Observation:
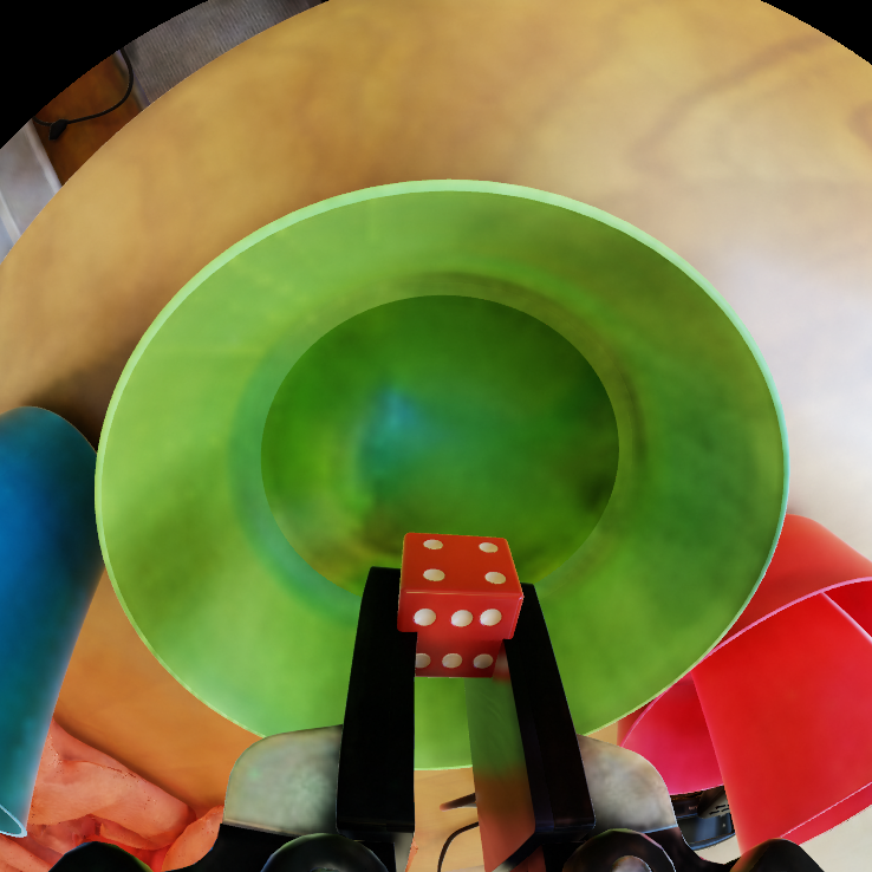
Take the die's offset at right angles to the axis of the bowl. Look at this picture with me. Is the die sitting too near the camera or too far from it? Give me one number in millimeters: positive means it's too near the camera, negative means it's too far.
+7.2 mm

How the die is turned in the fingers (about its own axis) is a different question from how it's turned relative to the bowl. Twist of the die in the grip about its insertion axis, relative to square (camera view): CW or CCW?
CCW

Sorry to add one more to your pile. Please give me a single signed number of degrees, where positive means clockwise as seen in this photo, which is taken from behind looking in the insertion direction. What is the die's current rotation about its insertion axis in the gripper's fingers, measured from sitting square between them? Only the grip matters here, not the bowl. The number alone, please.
-3.6

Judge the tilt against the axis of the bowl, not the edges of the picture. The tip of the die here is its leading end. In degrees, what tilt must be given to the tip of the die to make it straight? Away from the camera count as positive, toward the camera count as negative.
-7.5°
